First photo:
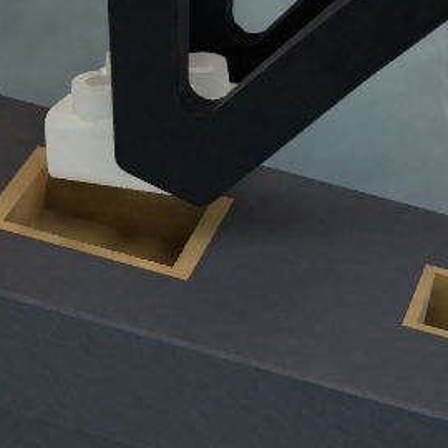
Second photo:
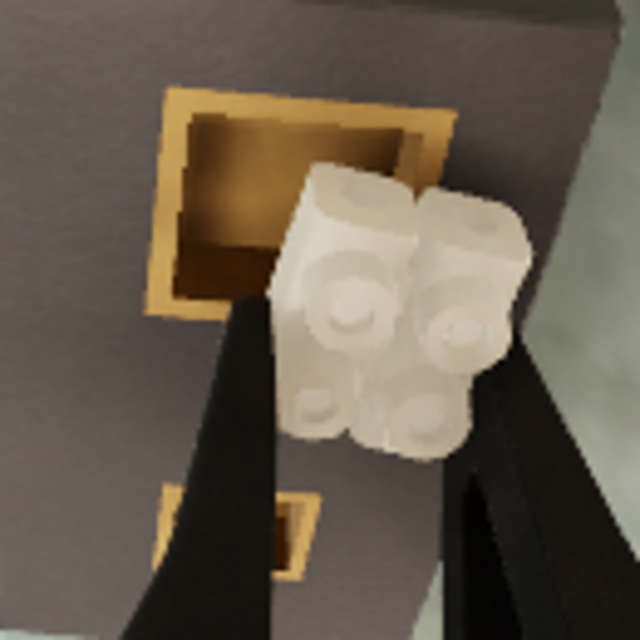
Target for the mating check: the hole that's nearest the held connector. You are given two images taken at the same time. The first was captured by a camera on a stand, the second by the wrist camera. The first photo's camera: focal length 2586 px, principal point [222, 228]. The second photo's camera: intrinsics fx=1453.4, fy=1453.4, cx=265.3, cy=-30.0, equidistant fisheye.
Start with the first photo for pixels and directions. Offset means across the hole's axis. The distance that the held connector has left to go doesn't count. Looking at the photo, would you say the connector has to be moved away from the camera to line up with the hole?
No
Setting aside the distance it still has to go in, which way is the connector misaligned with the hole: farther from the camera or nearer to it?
Farther
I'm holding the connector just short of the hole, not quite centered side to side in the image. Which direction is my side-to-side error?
Rightward.
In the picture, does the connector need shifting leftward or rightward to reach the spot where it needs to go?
It needs shifting leftward.
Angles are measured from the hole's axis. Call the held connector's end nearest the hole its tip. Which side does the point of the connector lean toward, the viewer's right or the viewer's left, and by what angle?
The viewer's right, 12°
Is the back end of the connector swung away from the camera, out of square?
Yes
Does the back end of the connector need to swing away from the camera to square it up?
No
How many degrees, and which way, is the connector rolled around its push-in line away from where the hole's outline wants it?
10° clockwise.
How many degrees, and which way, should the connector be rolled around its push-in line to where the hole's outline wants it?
10° counterclockwise.
